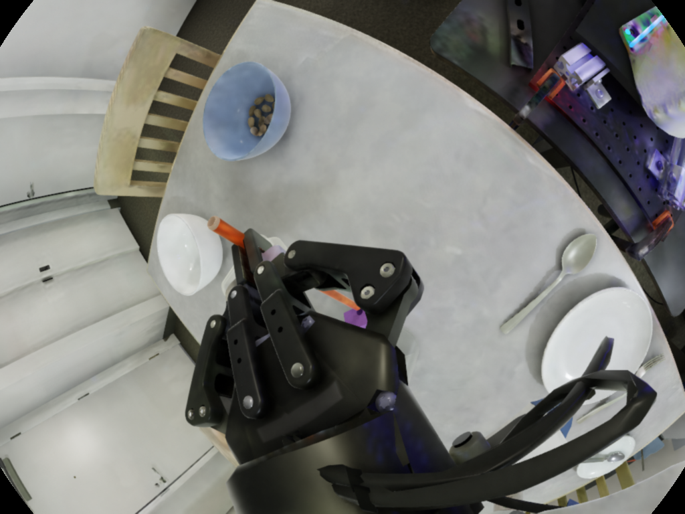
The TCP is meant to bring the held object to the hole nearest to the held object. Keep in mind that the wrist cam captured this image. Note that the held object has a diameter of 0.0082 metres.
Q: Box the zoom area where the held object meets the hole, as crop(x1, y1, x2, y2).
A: crop(310, 250, 410, 350)
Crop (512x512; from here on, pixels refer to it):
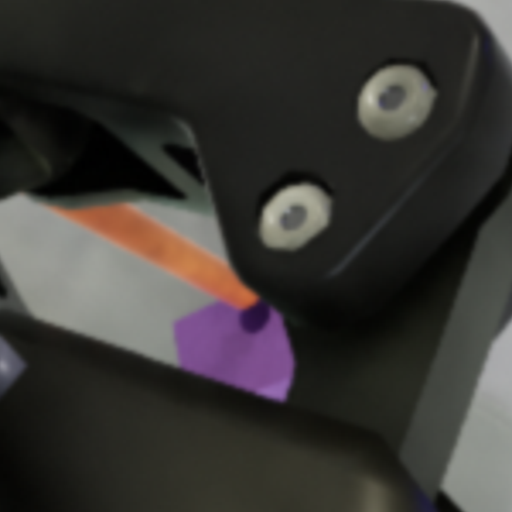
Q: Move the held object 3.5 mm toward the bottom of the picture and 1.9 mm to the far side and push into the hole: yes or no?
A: No. Swing the held object's rear end 16.2 degrees to the far side, pivoting on its leading end. Then make that move, and push it straight in.
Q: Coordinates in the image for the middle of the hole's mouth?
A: (254, 315)
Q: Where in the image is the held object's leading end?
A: (243, 292)
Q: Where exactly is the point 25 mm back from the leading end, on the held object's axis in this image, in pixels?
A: (205, 271)
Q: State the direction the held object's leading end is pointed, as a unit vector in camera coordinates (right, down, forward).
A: [0.39, 0.35, 0.85]
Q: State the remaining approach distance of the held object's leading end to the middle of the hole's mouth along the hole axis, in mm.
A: 10.6 mm
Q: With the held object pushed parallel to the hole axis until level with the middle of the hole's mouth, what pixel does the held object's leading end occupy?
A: (267, 306)
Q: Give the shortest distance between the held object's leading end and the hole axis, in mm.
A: 4.0
